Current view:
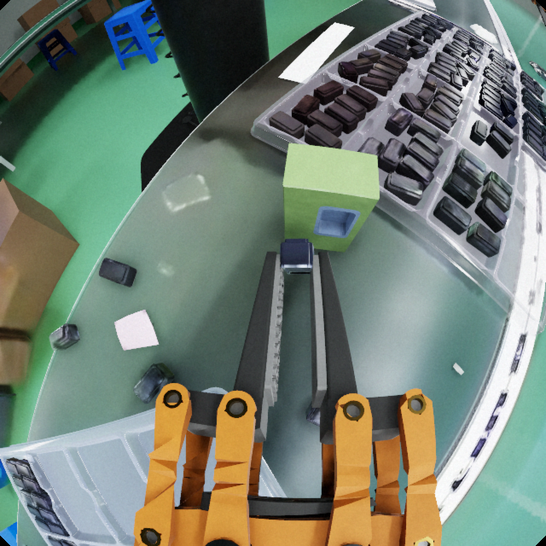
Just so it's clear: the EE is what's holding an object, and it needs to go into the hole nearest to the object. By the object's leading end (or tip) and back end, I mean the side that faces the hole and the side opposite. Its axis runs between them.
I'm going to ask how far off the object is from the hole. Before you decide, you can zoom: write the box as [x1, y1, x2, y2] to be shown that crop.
[190, 120, 390, 320]
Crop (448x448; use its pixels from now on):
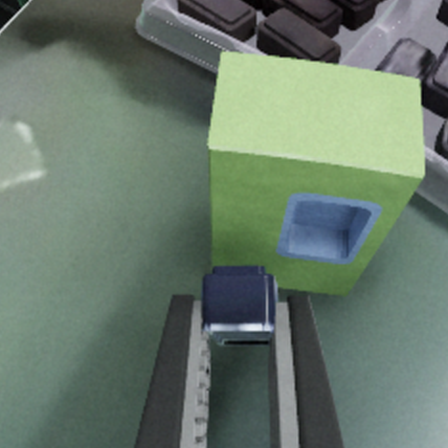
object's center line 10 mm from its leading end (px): [243, 324]

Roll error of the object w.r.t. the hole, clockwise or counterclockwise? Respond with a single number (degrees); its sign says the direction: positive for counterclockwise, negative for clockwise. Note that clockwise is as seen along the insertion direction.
+7

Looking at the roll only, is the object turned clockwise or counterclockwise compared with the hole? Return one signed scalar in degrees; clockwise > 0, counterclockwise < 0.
-7

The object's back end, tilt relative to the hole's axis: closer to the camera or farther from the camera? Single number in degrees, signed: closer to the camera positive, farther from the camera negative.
-7
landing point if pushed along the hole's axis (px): [249, 223]

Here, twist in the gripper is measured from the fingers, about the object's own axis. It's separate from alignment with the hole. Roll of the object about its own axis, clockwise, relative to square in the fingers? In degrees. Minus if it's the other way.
-6
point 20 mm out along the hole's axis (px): [318, 317]

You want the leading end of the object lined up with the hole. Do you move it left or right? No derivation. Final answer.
right

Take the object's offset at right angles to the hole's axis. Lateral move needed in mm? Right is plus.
16.8 mm
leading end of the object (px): [243, 278]

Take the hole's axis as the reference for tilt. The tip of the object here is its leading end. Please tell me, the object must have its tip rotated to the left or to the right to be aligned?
To the right.

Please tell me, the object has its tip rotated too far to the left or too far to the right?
Too far to the left.
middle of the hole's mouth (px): [324, 232]
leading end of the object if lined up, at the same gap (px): [320, 287]
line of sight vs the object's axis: 77°
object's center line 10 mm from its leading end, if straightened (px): [238, 322]
